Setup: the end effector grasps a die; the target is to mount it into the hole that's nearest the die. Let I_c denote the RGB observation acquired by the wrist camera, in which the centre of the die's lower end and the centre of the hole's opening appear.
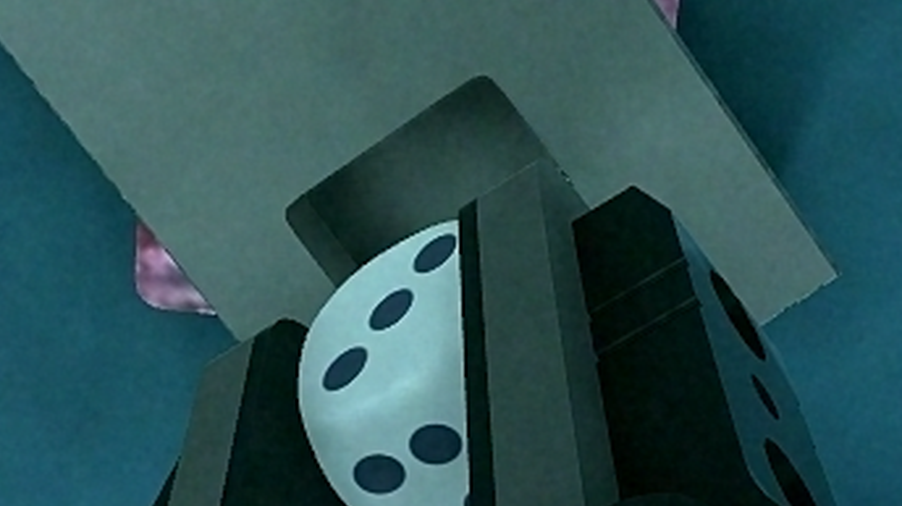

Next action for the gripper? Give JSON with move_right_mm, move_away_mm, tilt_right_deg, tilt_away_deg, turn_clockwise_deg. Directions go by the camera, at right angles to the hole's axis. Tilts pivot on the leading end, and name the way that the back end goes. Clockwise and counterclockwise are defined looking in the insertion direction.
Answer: {"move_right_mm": 0.2, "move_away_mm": 0.3, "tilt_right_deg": -1, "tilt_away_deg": -14, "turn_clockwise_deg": 0}
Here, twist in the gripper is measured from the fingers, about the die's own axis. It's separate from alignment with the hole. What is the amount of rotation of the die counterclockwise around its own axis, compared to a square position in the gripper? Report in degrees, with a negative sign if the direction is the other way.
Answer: -1
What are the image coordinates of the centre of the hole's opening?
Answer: (455, 239)
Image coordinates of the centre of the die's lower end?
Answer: (455, 315)
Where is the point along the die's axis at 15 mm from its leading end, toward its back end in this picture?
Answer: (464, 445)
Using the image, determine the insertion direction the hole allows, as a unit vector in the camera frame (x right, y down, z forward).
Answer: [0.01, -0.22, 0.97]
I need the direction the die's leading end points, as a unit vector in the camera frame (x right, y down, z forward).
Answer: [-0.01, -0.44, 0.90]
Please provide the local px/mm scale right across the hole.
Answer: 10.9
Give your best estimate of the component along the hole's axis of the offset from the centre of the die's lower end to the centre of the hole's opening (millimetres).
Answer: 18 mm
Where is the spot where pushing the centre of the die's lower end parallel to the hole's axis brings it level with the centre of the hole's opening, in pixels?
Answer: (452, 236)
